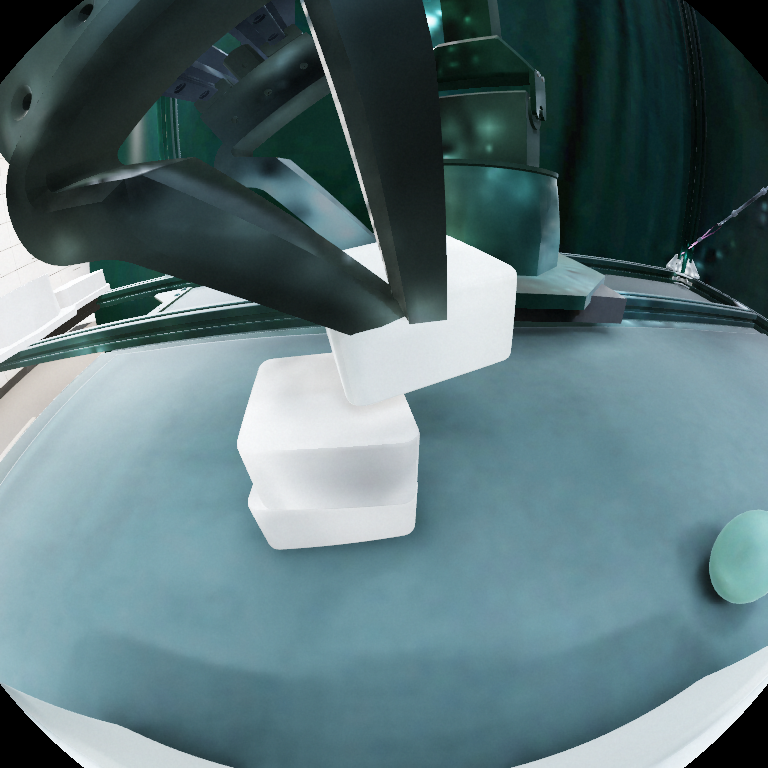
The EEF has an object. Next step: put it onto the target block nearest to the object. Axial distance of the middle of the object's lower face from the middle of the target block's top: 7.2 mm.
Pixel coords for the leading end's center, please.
(407, 339)
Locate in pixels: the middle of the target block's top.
(323, 389)
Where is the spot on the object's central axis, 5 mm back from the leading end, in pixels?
(405, 322)
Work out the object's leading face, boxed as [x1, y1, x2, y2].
[318, 294, 518, 413]
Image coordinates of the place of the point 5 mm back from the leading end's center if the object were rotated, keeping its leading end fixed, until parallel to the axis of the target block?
(407, 321)
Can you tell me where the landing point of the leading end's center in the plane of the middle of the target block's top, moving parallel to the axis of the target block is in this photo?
(407, 363)
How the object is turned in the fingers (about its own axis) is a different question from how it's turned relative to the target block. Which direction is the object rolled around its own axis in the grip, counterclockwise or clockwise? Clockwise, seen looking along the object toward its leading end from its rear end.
Counterclockwise
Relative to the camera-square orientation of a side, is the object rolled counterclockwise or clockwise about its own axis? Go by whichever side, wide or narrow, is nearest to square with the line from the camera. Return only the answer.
Counterclockwise
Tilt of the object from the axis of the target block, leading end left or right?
Right
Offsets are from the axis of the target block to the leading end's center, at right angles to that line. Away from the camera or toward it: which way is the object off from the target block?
away
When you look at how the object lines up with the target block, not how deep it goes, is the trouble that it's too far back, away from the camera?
Yes
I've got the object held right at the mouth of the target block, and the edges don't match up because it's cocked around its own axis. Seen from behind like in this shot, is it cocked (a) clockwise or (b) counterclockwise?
b
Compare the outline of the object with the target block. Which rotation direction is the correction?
Clockwise
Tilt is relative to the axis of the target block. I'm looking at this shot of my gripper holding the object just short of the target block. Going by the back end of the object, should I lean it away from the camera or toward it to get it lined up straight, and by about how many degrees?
Away from the camera, 6°
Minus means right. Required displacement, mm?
22 mm
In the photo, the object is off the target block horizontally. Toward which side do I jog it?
The left side
